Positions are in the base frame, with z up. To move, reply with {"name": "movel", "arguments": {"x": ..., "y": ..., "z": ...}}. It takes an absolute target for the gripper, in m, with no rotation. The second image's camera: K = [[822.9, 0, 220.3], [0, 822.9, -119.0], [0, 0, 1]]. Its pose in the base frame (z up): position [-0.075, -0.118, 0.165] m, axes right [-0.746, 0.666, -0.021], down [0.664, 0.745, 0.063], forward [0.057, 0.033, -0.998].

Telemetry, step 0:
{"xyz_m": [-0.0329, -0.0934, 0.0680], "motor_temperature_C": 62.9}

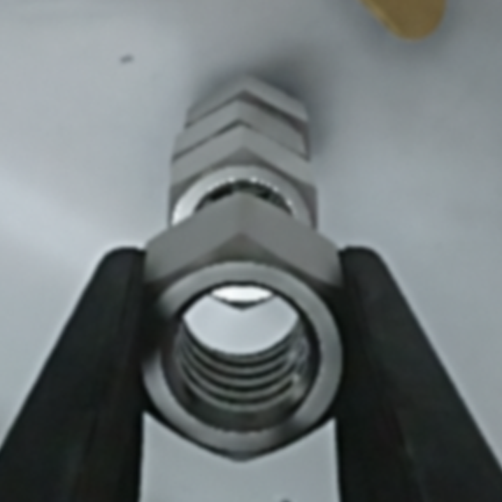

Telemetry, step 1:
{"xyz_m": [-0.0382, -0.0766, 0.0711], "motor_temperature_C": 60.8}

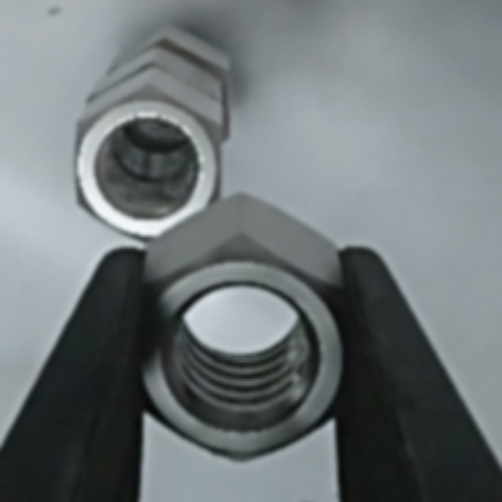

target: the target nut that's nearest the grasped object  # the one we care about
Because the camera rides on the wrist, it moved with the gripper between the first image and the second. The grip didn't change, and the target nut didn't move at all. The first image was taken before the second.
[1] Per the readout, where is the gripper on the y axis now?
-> -0.0766 m

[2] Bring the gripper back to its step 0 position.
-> {"name": "movel", "arguments": {"x": -0.0329, "y": -0.0934, "z": 0.0680}}

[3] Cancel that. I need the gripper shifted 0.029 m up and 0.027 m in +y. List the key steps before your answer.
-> Now at [-0.0382, -0.0766, 0.0711]
Move by [0.0000, 0.0270, 0.0290]
x: -0.0382 + 0.0000 = -0.0382
y: -0.0766 + 0.0270 = -0.0496
z: 0.0711 + 0.0290 = 0.1001
So: {"name": "movel", "arguments": {"x": -0.0382, "y": -0.0496, "z": 0.1001}}
